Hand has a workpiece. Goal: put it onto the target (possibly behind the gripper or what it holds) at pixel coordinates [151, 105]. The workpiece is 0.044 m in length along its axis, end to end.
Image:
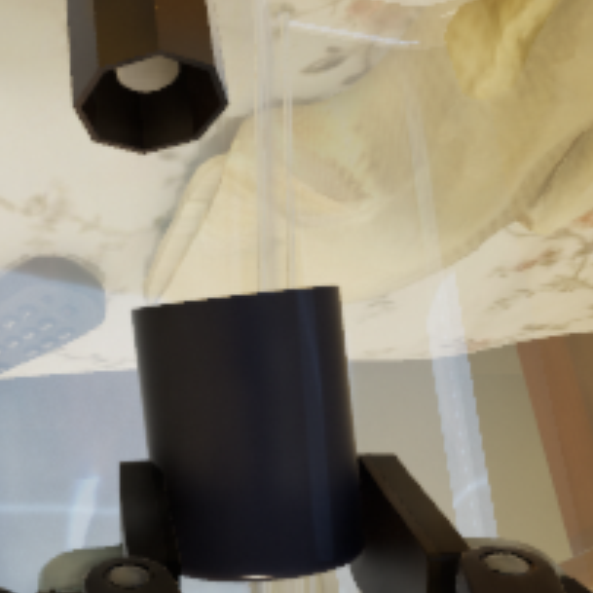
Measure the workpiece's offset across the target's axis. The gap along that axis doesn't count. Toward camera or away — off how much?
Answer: 2.8 mm away from the camera.

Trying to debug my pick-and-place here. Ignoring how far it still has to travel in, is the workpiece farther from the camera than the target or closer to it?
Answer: Farther

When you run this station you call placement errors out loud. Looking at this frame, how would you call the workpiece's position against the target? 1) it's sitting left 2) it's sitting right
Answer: 2

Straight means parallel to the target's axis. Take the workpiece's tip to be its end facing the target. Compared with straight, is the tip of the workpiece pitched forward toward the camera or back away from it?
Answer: The tip is pitched forward toward the camera.
